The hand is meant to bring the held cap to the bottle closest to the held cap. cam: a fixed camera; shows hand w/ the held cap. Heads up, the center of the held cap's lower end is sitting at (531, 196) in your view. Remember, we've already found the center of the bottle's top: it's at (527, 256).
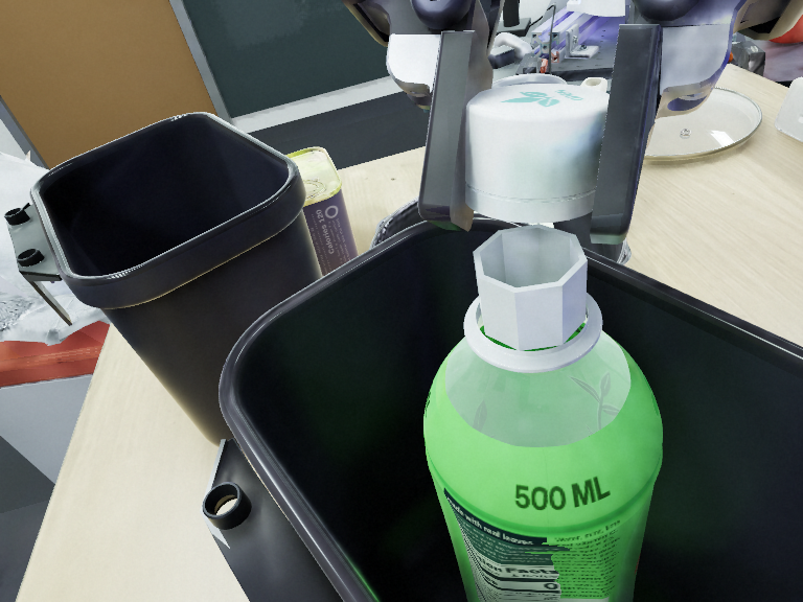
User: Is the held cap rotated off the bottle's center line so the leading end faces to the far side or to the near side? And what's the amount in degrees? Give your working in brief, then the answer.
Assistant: Leading end at (531, 196)
20 mm back along its center line: (537, 102)
If it were straight, that would be at (527, 108)
The difference has a component of 6.7 px to the far side
At about 2.03 px/mm, that's 6.7 / 2.03 = 3.3 mm
Its top leans asin(3.3 / 20) = 9° that way, so its leading end points to the near side
So: 9° to the near side

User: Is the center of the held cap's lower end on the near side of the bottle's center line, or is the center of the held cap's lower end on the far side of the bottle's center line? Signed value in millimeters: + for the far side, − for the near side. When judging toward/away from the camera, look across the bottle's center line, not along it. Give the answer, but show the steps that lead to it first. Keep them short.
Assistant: Leading end at (531, 196), bottle at (527, 256)
Gap along the axis ≈ 8.4 mm
Pushed straight on, it lands at (532, 227)
Its miss has a component of 27.6 px to the far side
Scale that way ≈ 2.62 px/mm
Offset = 27.6 / 2.62 = 10.5 mm
So: 10.5

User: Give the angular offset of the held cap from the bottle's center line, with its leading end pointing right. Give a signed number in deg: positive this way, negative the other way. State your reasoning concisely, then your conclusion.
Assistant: Leading end at (531, 196)
20 mm back along its center line: (537, 102)
If it were straight, that would be at (527, 108)
The difference has a component of 10.9 px right
At about 5.21 px/mm, that's 10.9 / 5.21 = 2.1 mm
Its top leans asin(2.1 / 20) = 6° that way, so its leading end points left
So: -6

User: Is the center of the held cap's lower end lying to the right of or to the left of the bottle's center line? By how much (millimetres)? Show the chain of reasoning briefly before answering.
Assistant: Leading end at (531, 196), bottle at (527, 256)
Gap along the axis ≈ 8.4 mm
Pushed straight on, it lands at (532, 227)
Its miss has a component of 6.6 px right
Scale that way ≈ 4.61 px/mm
Offset = 6.6 / 4.61 = 1.4 mm
So: 1.4 mm right

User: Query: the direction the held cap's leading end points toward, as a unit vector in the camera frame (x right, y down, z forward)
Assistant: [0.06, 0.85, 0.53]

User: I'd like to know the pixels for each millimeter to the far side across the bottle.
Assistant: 2.8

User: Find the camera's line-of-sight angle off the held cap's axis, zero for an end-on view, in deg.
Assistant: 69

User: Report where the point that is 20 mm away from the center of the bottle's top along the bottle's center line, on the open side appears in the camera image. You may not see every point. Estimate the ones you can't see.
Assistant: (523, 173)

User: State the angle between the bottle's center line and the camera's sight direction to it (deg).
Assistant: 53

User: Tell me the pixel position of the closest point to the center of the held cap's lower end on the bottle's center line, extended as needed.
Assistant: (525, 223)
